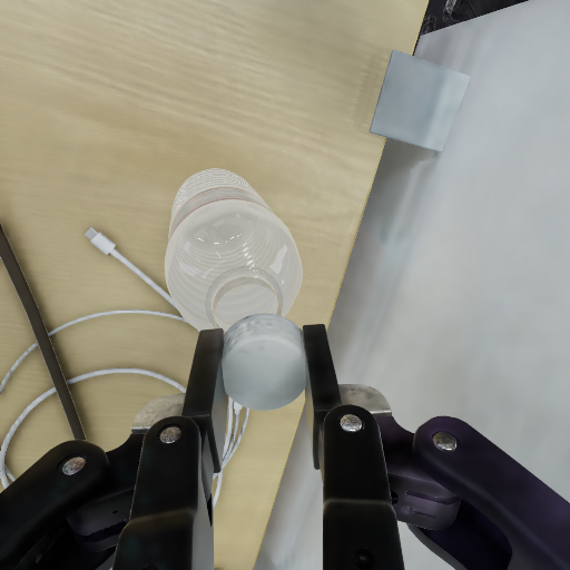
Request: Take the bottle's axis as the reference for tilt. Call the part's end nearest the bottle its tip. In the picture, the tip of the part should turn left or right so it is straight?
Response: left
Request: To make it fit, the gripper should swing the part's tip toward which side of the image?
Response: Left
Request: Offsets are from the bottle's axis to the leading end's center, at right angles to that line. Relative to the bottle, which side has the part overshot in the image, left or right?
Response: Right
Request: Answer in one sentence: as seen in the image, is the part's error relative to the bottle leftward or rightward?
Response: Its error is rightward.
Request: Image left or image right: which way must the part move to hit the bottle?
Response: Image left
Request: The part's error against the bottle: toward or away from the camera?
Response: Away
